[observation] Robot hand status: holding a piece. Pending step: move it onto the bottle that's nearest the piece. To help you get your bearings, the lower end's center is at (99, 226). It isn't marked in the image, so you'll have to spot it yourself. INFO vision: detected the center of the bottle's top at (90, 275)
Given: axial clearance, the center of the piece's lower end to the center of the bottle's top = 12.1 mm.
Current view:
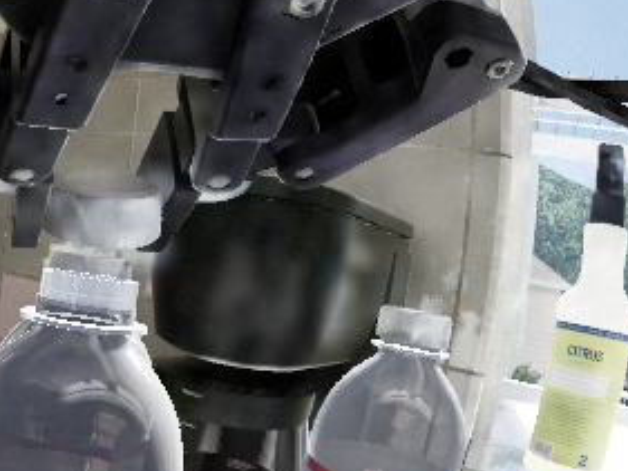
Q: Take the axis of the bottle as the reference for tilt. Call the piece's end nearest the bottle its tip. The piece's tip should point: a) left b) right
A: a
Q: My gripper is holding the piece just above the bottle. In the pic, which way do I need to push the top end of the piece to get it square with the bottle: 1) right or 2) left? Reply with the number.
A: 1
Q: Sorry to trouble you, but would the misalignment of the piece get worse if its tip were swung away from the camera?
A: Yes
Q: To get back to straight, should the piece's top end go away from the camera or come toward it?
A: Away
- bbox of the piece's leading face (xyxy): [38, 207, 159, 249]
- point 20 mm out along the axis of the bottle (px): (101, 195)
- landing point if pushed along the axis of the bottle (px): (92, 275)
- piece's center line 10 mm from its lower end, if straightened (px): (104, 186)
